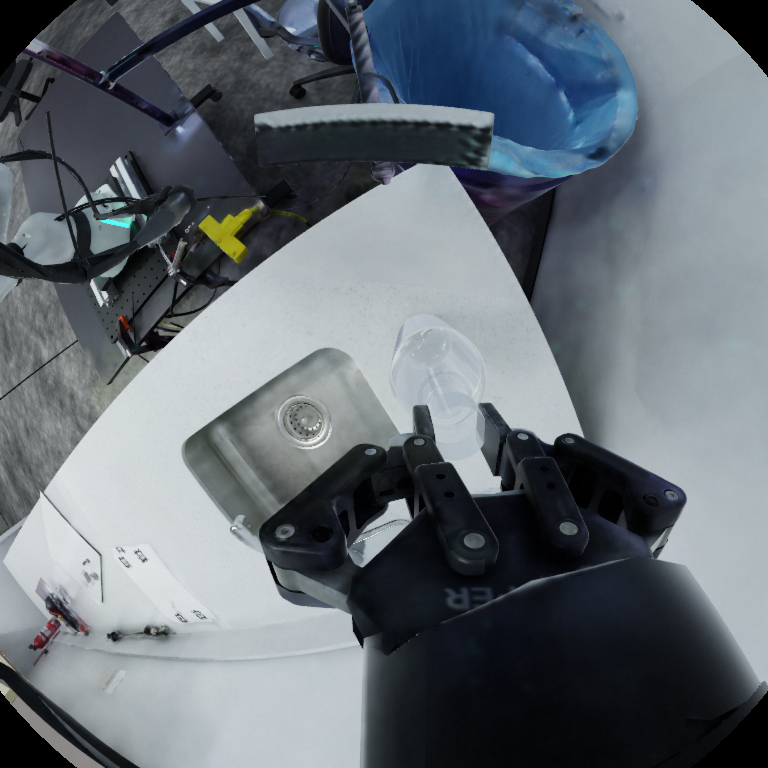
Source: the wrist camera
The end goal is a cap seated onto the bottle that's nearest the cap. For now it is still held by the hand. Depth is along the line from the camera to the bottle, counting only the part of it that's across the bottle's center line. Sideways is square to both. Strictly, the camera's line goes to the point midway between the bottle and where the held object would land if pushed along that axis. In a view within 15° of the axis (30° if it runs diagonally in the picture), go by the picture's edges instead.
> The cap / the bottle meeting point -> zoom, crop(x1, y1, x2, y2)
crop(400, 330, 520, 450)
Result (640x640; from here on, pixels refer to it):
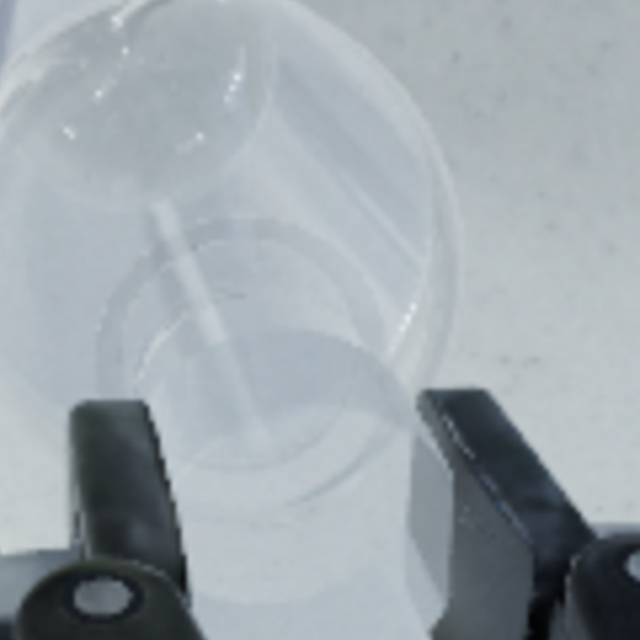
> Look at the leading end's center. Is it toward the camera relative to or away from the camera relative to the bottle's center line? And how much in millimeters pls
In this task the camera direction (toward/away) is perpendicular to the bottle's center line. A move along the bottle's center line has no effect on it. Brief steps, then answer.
Leading end at (275, 470), bottle at (242, 365)
Gap along the axis ≈ 28.6 mm
Pushed straight on, it lands at (244, 380)
Its miss has a component of 15.2 px away from the camera
Scale that way ≈ 8.53 px/mm
Offset = 15.2 / 8.53 = 1.8 mm
Answer: Away, 1.8 mm
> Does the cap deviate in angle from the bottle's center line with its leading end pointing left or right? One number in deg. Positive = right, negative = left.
0
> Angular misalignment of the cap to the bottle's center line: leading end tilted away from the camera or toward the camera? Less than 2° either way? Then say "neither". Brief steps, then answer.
If it were straight, the cap would be seen about 22° from end-on
It's seen about 28° from end-on
Its tail end leans 28 - 22 = 6° away from the camera, so its leading end points toward the camera
Answer: Toward
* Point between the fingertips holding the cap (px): (273, 476)
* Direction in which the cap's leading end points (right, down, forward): [0.02, -0.35, 0.94]
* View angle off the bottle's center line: 18°
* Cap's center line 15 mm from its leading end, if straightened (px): (295, 529)
